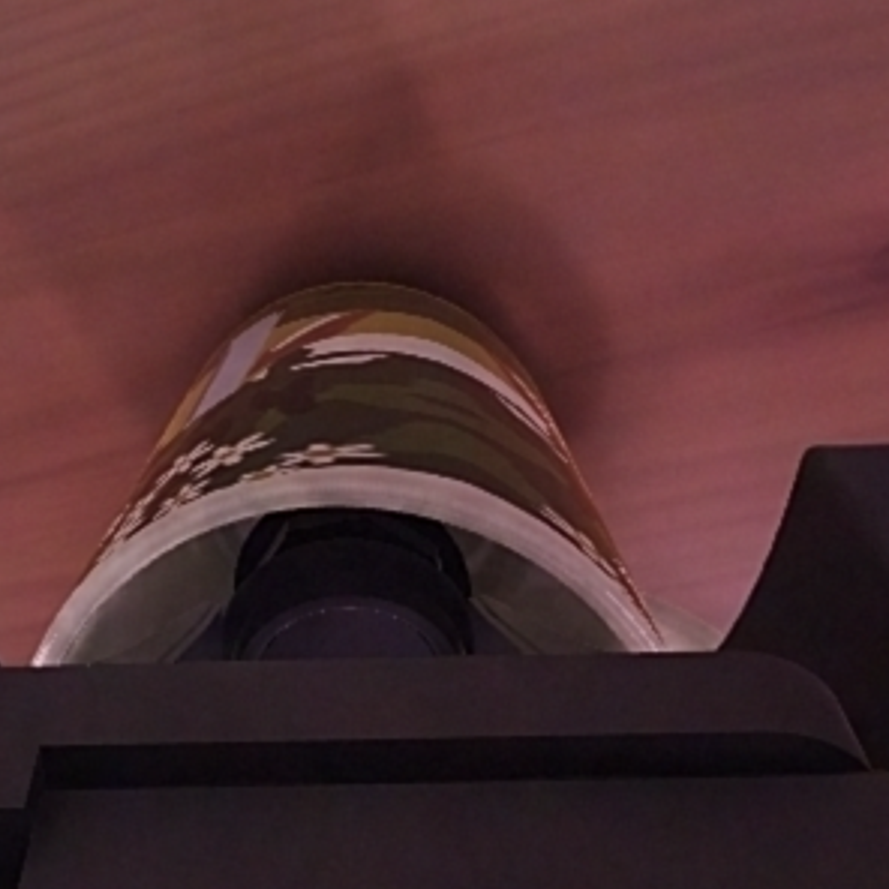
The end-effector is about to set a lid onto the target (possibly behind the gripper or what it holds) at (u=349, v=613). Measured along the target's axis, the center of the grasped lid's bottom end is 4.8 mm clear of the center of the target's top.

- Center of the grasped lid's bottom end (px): (347, 643)
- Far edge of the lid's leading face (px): (340, 741)
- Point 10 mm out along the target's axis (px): (347, 663)
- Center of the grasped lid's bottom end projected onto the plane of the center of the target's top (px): (348, 619)
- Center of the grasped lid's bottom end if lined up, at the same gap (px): (348, 636)
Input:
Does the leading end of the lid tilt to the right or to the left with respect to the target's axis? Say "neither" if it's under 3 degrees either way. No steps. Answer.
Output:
Left
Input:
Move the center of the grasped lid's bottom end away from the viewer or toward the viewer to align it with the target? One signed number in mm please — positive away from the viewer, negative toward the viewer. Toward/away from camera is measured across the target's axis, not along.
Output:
-1.0
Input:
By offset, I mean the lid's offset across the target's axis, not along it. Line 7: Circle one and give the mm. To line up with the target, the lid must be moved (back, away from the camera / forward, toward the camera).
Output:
Forward, toward the camera, 1.0 mm
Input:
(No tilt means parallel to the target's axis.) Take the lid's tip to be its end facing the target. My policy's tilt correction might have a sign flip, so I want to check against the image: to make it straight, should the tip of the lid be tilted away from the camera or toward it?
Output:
The tip should be tilted away from the camera.
